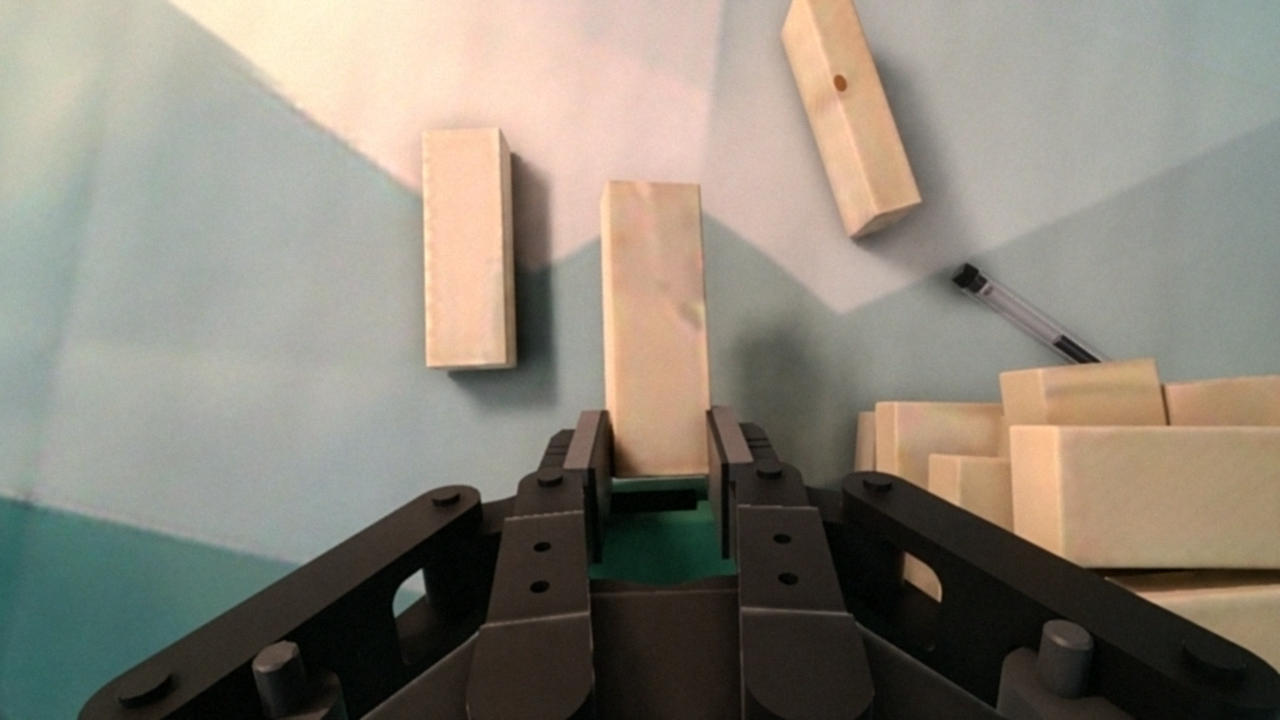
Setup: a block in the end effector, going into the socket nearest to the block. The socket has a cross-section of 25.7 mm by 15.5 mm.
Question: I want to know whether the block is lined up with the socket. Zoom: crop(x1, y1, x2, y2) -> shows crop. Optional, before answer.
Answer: crop(410, 60, 870, 520)
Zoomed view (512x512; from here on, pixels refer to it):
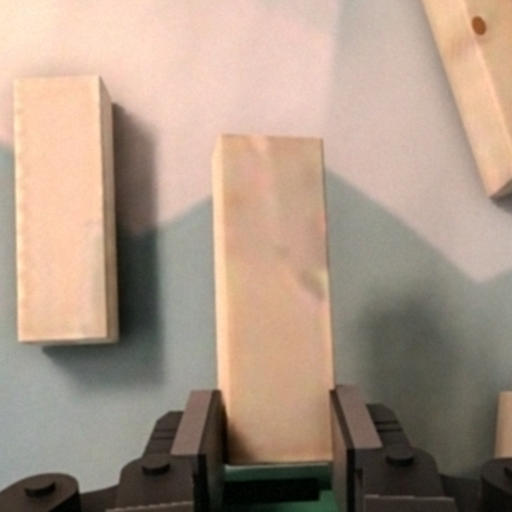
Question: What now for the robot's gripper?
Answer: Tilt the block's rear end 14.3 degrees toward the camera, pivoting on its leading end. Twist it 10.5 degrees clockwise, as seen from its rear end. Shift the block 3.6 mm left. Then slide it straight in.
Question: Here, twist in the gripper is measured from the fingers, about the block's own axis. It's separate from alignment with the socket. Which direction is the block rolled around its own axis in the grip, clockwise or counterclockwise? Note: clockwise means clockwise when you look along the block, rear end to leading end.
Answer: counterclockwise
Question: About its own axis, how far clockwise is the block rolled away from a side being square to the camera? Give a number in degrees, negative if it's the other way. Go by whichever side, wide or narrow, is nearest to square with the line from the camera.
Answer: -11.5
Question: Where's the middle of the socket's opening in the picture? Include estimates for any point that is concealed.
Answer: (263, 490)
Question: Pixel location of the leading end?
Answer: (278, 462)
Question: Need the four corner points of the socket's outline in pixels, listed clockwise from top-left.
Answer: (209, 481), (317, 477), (323, 500), (204, 505)
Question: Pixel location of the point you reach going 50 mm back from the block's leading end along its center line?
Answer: (269, 248)
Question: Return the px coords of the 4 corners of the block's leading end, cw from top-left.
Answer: (220, 463), (322, 459), (340, 461), (228, 467)
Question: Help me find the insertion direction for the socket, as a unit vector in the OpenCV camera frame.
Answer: [0.04, 0.99, 0.12]
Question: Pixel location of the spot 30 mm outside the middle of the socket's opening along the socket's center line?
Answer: (257, 360)
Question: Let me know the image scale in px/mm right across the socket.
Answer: 4.4
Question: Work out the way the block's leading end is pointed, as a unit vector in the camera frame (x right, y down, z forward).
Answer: [0.04, 0.99, -0.13]
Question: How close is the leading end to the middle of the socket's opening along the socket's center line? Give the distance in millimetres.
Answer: 6.3 mm
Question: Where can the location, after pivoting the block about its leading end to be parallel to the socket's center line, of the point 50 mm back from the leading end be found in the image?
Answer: (268, 240)
